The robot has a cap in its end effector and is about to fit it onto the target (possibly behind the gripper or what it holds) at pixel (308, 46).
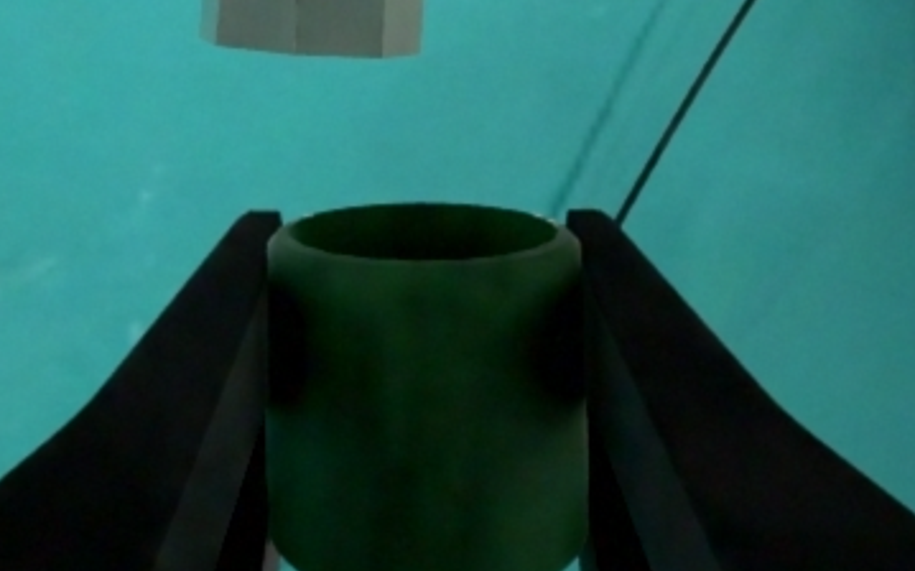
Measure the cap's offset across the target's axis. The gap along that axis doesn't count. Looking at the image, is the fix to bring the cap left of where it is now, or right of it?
The fix is to bring it left.
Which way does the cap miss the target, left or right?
right
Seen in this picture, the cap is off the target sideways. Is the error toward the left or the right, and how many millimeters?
Toward the right, 9.6 mm
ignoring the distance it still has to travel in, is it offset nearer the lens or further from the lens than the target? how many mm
nearer the lens, 11.5 mm
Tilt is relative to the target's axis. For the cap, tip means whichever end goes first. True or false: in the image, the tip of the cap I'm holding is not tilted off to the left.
False
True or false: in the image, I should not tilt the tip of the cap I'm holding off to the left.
True
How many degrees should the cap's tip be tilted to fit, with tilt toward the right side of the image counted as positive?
4°
